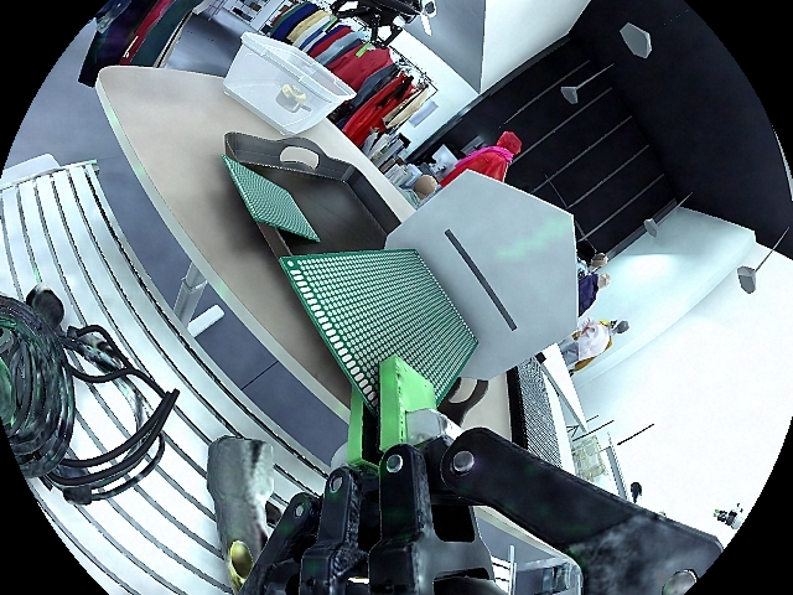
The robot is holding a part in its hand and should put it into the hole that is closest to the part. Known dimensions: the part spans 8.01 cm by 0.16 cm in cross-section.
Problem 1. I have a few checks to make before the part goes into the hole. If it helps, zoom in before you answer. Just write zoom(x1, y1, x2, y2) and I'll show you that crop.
zoom(230, 140, 540, 450)
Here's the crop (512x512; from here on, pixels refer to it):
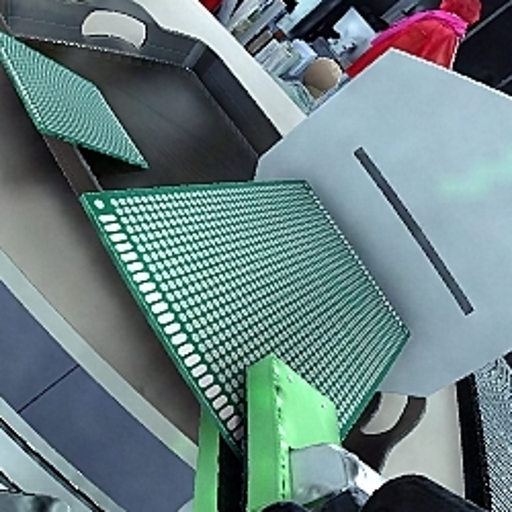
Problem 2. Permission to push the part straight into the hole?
No. Tilt the part's tail end 4° right and 2° down in the image, pivoting on its leading end. Shift the part 24 mm right and 12 mm up in the image. Then slide it straight in.
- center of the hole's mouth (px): (415, 231)
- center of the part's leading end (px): (357, 256)
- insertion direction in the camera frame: [0.40, -0.22, 0.89]
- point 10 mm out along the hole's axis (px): (412, 235)
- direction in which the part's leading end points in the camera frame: [0.46, -0.17, 0.87]
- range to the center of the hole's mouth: 19.6 cm
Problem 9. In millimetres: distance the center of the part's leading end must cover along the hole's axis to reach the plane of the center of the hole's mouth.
Unclear from nearly end-on: probably 0 to 20 mm. A look from the side would help.
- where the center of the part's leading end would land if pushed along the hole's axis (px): (359, 255)
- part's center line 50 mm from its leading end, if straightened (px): (320, 289)
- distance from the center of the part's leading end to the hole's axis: 27 mm
